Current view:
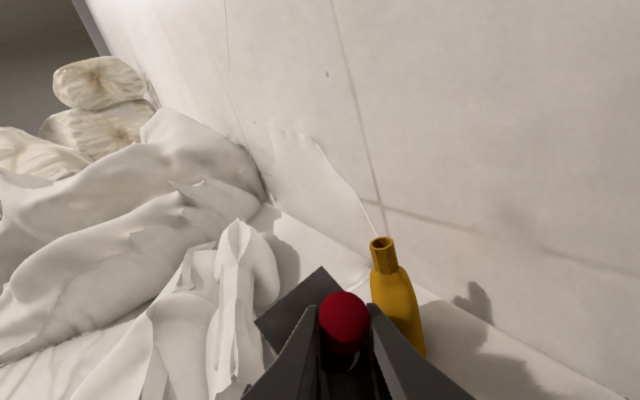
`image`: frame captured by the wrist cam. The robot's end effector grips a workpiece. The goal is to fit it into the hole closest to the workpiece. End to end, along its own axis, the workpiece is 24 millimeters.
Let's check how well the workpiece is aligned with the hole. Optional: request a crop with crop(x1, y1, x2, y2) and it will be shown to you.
crop(290, 260, 430, 400)
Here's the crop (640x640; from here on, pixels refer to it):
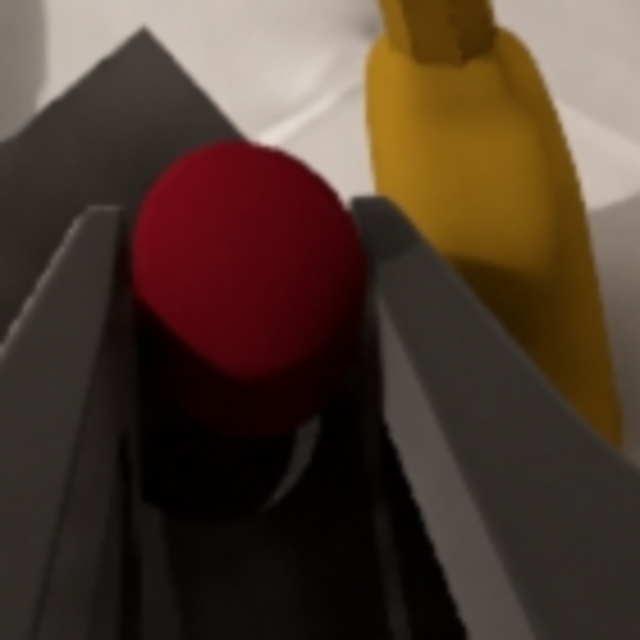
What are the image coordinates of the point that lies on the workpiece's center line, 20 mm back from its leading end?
[270, 266]
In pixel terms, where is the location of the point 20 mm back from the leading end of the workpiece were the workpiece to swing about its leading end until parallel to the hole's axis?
[272, 257]
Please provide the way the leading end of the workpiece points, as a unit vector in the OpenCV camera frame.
[-0.03, 0.52, 0.85]
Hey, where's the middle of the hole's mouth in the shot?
[197, 384]
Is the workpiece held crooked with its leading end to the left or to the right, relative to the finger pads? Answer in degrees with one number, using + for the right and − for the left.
-5
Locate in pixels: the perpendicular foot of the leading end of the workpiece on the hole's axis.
[200, 378]
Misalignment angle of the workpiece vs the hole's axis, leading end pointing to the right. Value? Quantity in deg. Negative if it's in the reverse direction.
1
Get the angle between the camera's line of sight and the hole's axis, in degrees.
9°
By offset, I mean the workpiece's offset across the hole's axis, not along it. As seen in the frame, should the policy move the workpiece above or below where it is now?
Below
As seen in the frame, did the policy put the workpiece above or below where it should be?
Above
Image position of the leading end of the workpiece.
[242, 313]
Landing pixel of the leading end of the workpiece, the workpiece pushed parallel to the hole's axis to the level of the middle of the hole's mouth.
[238, 321]
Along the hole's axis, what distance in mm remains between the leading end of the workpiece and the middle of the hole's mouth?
Unclear from nearly end-on: probably 0 to 8 mm. A side view would settle it.
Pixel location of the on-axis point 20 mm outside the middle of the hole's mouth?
[219, 341]
